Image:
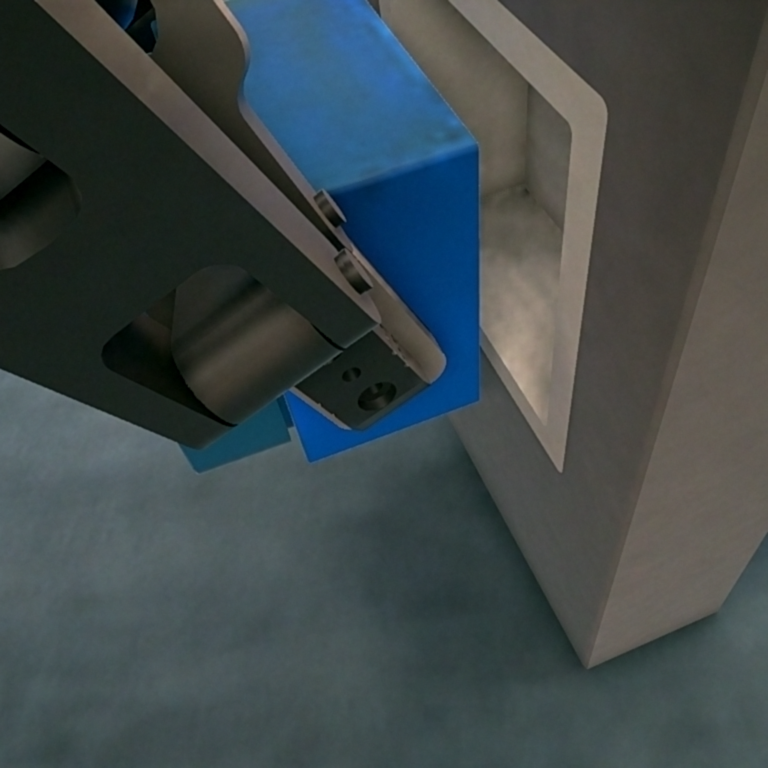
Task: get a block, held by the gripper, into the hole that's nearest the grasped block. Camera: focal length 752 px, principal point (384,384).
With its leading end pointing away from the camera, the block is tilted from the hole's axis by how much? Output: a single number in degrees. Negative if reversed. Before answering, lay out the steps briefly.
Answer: Leading end at (413,194)
10 mm back along its center line: (365,209)
If it were straight, that would be at (365,210)
The difference has a component of 0.0 px nearer to the camera
At about 0.92 px/mm, that's 0.0 / 0.92 = 0.0 mm
Its back end leans asin(0.0 / 10) = 0° that way
Answer: 0

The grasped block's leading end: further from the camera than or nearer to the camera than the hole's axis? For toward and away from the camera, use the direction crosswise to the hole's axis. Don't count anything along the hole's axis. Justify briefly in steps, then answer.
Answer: Leading end at (413,194), hole at (467,192)
Gap along the axis ≈ 7.2 mm
Pushed straight in, it lands at (446,182)
Its miss has a component of 17.0 px further from the camera
Scale that way ≈ 1.57 px/mm
Offset = 17.0 / 1.57 = 10.8 mm
Answer: further

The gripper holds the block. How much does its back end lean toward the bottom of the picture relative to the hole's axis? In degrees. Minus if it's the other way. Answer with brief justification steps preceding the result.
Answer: Leading end at (413,194)
10 mm back along its center line: (365,209)
If it were straight, that would be at (365,210)
The difference has a component of 0.9 px toward the top of the picture
At about 5.27 px/mm, that's 0.9 / 5.27 = 0.2 mm
Its back end leans asin(0.2 / 10) = 1° that way, so its leading end points toward the bottom of the picture
Answer: -1

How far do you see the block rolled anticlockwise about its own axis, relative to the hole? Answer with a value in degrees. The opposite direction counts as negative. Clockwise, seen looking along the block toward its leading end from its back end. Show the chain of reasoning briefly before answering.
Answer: Across its leading end, its midline runs from (399,41) to (423,302)
Matched to the hole, that would run from (398,40) to (423,303)
So it's rolled about 1° clockwise
Answer: -1
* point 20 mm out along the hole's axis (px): (366,227)
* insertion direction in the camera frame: [0.93, -0.35, 0.12]
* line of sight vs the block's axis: 76 deg
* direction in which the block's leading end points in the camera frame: [0.93, -0.34, 0.13]
